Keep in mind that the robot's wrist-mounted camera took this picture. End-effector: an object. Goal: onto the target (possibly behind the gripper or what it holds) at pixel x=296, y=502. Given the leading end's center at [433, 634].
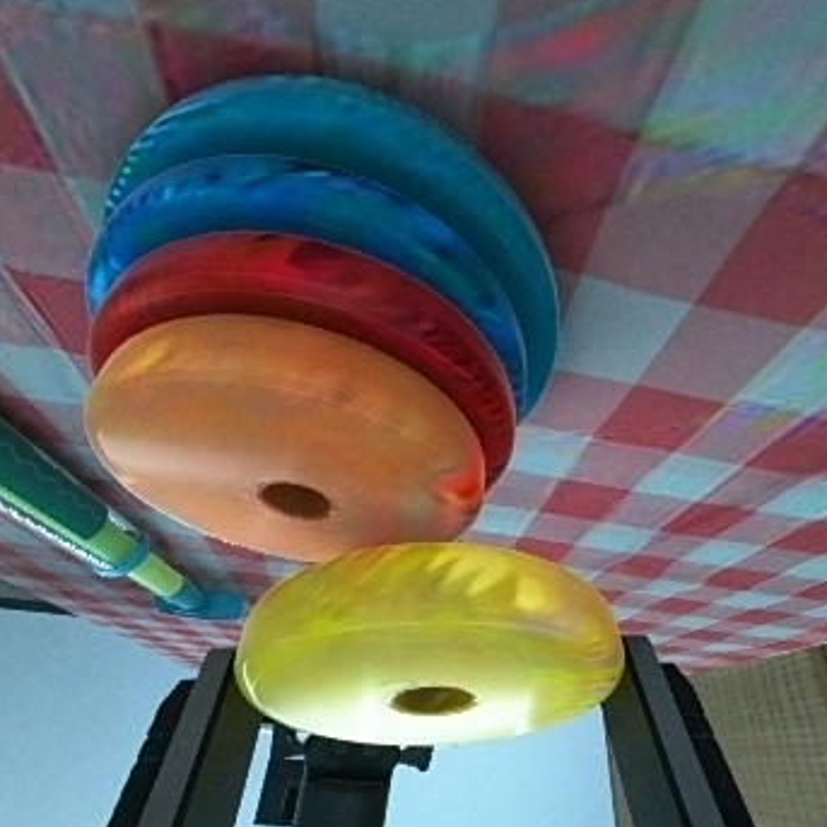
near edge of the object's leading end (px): [477, 537]
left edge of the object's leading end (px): [256, 621]
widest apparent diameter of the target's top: 399 px
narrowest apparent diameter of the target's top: 167 px
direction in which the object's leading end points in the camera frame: [-0.04, -0.74, 0.67]
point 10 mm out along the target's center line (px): [285, 541]
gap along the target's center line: 26 mm
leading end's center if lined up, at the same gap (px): [266, 610]
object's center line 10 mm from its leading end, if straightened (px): [429, 682]
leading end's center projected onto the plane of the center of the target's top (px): [443, 530]

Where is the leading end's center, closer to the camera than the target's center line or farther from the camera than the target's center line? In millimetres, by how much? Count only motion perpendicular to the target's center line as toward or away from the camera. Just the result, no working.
2 mm farther

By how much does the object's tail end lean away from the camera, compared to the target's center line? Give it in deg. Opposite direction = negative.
-12

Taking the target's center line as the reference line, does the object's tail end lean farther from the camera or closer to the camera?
closer
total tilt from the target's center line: 13 degrees
